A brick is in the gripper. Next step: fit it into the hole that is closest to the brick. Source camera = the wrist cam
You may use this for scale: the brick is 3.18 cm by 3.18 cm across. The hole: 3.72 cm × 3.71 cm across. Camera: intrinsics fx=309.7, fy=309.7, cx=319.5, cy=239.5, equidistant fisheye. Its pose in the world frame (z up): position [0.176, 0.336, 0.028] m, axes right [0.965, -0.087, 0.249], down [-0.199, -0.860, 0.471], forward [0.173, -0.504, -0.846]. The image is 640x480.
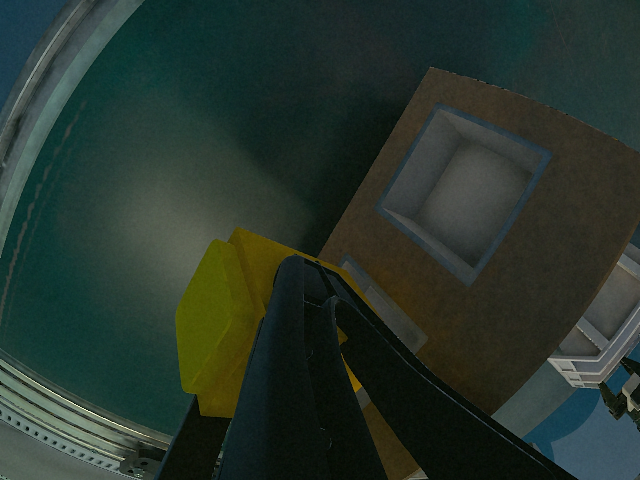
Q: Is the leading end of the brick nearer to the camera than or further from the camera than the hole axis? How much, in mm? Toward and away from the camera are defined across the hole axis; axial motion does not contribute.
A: nearer, 5.0 mm
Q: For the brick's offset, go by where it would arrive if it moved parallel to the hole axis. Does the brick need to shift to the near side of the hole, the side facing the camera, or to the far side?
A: far
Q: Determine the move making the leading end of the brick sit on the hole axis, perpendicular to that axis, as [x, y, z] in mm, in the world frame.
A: [-2.9, -1.9, -3.9]
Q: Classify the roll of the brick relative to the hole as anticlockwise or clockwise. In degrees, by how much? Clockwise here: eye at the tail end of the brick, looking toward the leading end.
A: clockwise, 1.2°
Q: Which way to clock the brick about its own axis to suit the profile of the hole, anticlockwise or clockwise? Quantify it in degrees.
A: anticlockwise, 1.2°
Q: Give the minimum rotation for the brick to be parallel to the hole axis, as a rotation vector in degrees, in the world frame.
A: [6, 6, 5]
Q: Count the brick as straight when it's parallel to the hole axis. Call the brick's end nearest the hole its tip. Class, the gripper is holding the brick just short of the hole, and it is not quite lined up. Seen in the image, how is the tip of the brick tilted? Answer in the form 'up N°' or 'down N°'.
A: down 10.3°
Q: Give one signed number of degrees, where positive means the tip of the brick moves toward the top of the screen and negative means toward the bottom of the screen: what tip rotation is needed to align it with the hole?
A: 10.3
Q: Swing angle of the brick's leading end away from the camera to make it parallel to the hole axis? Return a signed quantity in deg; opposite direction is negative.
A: 1.1
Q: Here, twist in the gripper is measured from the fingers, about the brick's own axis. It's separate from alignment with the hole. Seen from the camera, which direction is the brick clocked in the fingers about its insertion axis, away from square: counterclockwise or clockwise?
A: counterclockwise
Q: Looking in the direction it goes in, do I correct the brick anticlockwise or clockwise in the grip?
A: clockwise
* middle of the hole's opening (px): [348, 338]
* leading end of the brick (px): [338, 343]
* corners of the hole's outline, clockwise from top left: [346, 260], [419, 338], [349, 414], [296, 336]
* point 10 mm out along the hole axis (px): [326, 340]
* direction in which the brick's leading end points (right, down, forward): [0.73, 0.33, 0.59]
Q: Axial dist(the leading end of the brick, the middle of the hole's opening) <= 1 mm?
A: no
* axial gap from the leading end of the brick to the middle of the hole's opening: 10.5 mm
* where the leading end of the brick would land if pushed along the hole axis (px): [360, 340]
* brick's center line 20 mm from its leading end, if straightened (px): [283, 347]
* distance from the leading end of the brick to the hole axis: 5.2 mm
